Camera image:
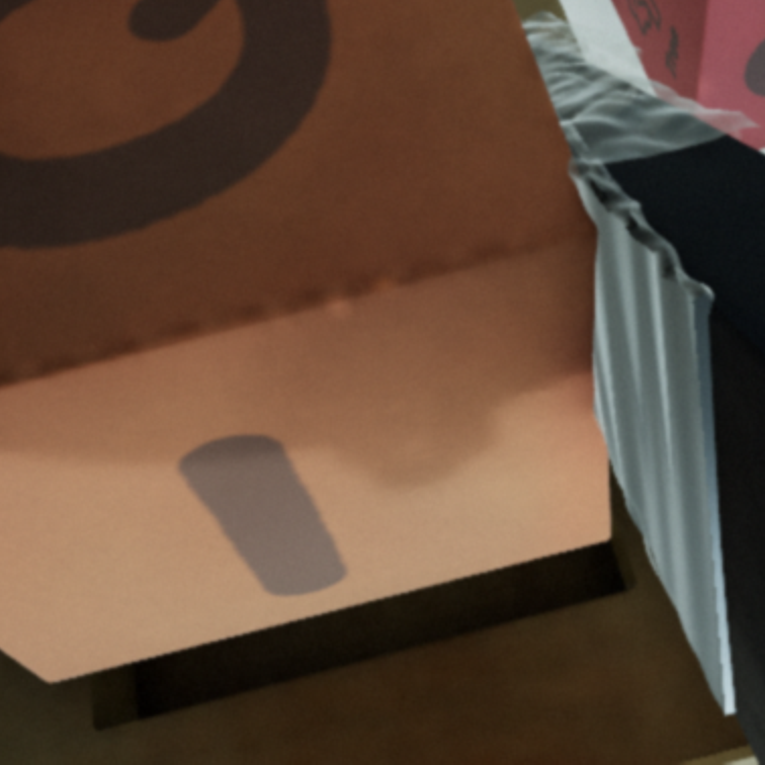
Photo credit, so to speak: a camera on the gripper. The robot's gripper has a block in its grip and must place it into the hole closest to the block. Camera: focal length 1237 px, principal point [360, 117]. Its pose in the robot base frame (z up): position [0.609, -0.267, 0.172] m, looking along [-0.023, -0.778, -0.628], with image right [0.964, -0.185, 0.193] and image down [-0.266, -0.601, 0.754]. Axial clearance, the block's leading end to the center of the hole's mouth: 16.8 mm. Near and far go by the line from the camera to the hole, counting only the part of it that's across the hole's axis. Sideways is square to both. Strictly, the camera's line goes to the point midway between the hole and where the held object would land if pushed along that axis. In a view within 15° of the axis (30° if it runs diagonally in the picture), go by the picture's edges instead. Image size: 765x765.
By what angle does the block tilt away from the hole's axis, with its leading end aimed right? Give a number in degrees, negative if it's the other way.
-1
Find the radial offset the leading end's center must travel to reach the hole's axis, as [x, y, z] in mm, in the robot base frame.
[0.0, 0.0, -2.6]
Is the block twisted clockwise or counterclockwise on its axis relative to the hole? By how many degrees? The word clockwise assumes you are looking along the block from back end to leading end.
0°
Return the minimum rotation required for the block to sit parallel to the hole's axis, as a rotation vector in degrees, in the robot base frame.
[0, 0, 1]
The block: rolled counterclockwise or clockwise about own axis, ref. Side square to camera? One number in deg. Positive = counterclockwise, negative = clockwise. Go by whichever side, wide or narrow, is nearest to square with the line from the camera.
-13
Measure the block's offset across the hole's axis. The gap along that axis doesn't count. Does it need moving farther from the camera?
Yes.
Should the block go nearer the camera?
No
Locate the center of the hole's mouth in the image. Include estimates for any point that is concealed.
[316, 408]
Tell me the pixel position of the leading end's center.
[285, 361]
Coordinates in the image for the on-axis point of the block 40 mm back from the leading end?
[168, 112]
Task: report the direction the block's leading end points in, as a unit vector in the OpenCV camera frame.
[0.17, 0.61, 0.77]
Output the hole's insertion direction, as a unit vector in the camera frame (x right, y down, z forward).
[0.18, 0.60, 0.78]
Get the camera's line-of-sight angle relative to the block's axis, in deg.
30°
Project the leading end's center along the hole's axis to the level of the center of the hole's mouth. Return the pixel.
[320, 430]
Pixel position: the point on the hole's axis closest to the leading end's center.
[280, 338]
